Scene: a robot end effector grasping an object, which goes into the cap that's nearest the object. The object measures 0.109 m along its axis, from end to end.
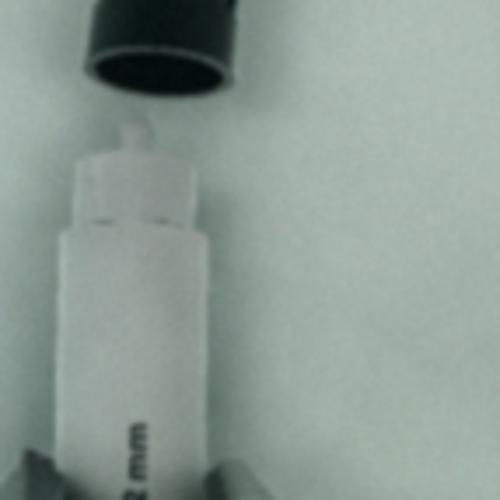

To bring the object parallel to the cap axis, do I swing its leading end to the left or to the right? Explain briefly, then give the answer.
Leading end at (138, 119)
30 mm back along its center line: (134, 397)
If it were straight, that would be at (113, 396)
The difference has a component of 21.2 px to the right
At about 9.58 px/mm, that's 21.2 / 9.58 = 2.2 mm
Its rear end leans asin(2.2 / 30) = 4° that way, so its leading end points to the left
=> right
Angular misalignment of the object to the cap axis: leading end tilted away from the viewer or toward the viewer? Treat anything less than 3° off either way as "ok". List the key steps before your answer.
If it were straight, the object would be seen about 73° from end-on
It's seen about 73° from end-on
Its rear end leans 73 - 73 = 0°
=> ok
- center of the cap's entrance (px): (159, 74)
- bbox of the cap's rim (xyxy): [95, 51, 223, 95]
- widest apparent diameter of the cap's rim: 129 px
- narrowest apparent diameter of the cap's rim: 43 px
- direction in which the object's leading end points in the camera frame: [0.02, -0.99, 0.16]
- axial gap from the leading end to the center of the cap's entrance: 5.2 mm
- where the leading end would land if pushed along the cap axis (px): (143, 73)
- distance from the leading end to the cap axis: 1.8 mm
